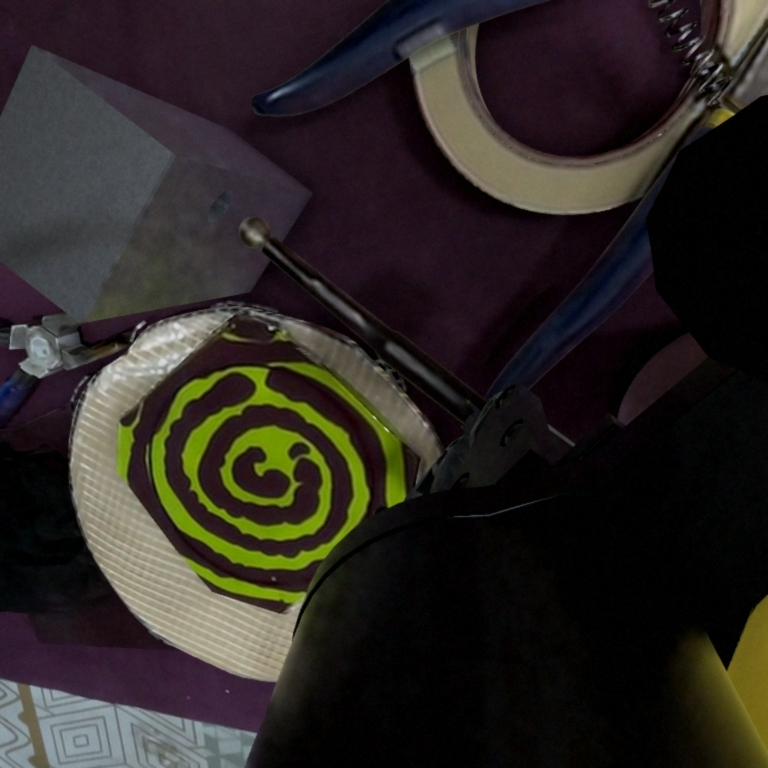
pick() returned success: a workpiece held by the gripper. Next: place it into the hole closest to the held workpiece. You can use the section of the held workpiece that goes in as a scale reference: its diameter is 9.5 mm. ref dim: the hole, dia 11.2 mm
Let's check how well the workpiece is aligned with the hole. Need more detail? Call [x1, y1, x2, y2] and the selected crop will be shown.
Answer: [180, 170, 350, 340]
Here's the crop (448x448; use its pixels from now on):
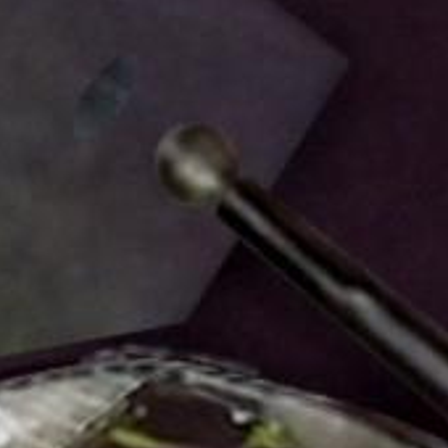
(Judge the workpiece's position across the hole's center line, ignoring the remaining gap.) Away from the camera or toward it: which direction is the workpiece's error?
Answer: Away from the camera.
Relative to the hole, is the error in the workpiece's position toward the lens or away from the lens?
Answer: Away from the lens
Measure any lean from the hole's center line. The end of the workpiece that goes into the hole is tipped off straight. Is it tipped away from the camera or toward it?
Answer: toward
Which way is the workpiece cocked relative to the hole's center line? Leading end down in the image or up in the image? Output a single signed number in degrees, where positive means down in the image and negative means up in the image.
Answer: -1.4
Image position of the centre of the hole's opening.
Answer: (106, 96)
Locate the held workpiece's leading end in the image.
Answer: (164, 138)
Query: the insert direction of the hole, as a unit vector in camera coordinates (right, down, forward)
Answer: [-0.79, -0.61, 0.02]
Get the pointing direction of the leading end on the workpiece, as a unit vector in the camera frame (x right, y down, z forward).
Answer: [-0.78, -0.62, -0.07]
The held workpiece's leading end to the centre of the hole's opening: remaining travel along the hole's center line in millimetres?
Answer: 7.2 mm
